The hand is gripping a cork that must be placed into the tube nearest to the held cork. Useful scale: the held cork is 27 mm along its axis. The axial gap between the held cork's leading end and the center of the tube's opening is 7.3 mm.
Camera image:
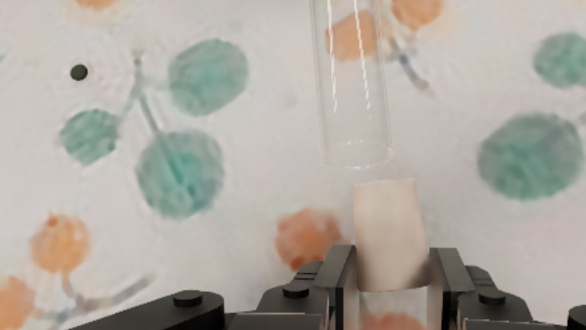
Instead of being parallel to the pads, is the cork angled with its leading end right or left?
Left
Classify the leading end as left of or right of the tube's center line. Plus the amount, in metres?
Right, 0.0062 m
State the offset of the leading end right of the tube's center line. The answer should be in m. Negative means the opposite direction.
0.0062
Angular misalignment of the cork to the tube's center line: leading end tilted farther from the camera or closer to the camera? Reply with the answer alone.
Closer
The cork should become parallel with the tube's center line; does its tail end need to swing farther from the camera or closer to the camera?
Closer
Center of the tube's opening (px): (357, 157)
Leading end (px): (384, 182)
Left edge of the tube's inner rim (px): (324, 161)
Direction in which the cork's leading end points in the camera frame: [-0.10, -1.00, -0.01]
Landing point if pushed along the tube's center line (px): (381, 155)
